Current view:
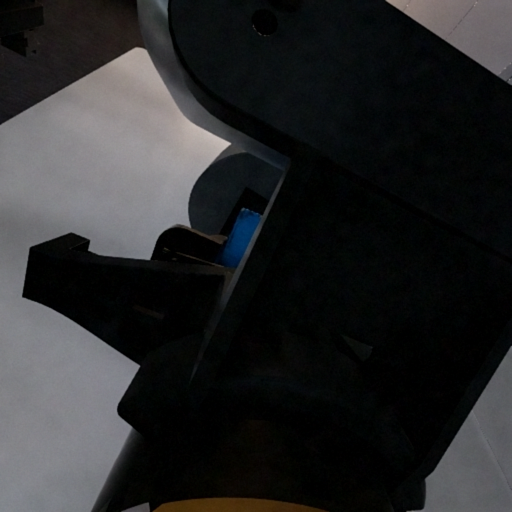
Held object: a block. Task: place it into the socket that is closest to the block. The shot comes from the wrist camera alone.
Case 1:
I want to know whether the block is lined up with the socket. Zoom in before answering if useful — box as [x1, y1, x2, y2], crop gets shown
[180, 130, 350, 300]
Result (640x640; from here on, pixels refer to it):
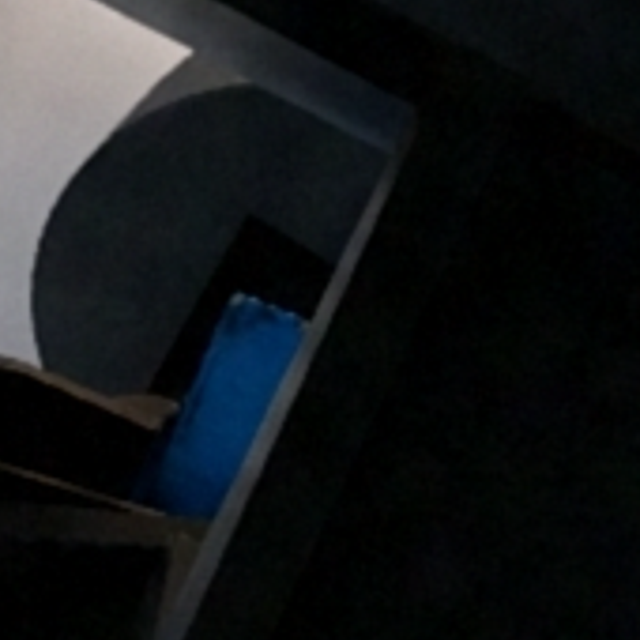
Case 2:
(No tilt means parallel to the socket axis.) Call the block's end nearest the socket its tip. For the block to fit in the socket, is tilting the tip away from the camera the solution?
Yes
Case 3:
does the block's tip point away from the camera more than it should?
no
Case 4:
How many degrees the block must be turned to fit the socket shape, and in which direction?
6° clockwise
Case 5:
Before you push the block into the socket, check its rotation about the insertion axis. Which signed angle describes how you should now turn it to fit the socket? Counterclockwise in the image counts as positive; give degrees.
-6°
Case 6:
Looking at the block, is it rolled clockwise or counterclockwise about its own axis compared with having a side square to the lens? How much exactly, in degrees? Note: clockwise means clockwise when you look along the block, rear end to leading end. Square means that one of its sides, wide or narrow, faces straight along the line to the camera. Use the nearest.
10° clockwise
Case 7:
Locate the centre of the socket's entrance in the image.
[302, 378]
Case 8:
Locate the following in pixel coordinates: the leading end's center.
[320, 410]
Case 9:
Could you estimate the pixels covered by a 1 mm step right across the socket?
4.9
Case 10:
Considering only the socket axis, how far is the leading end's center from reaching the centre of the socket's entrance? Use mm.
9.7 mm
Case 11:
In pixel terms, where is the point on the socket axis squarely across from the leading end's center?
[292, 406]
